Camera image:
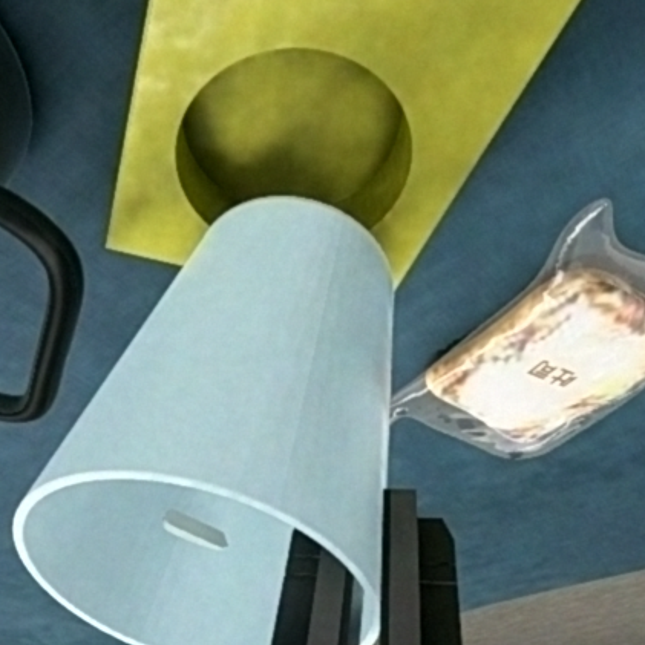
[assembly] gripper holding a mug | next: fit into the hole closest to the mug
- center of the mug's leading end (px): (293, 284)
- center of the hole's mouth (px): (293, 165)
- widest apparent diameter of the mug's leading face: 200 px
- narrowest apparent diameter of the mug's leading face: 159 px
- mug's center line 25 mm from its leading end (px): (276, 336)
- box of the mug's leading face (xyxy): [197, 195, 394, 358]
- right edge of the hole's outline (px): (412, 159)
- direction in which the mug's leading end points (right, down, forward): [0.20, -0.67, 0.71]
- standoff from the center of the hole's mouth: 11 mm
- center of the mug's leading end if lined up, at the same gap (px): (295, 189)
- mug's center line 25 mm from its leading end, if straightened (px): (296, 344)
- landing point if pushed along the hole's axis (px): (292, 260)
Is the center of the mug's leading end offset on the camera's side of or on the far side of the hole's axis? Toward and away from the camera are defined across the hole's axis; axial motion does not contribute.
far side
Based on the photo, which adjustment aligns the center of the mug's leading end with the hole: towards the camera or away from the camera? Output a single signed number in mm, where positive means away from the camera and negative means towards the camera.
-36
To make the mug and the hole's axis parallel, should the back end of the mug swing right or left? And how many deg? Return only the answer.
13° right
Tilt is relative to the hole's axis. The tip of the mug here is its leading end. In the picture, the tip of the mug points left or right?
right
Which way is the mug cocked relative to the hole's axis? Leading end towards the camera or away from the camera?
away
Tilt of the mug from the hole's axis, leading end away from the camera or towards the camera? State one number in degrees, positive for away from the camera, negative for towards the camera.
7
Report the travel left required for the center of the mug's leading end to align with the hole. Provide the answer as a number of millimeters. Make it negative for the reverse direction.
-2
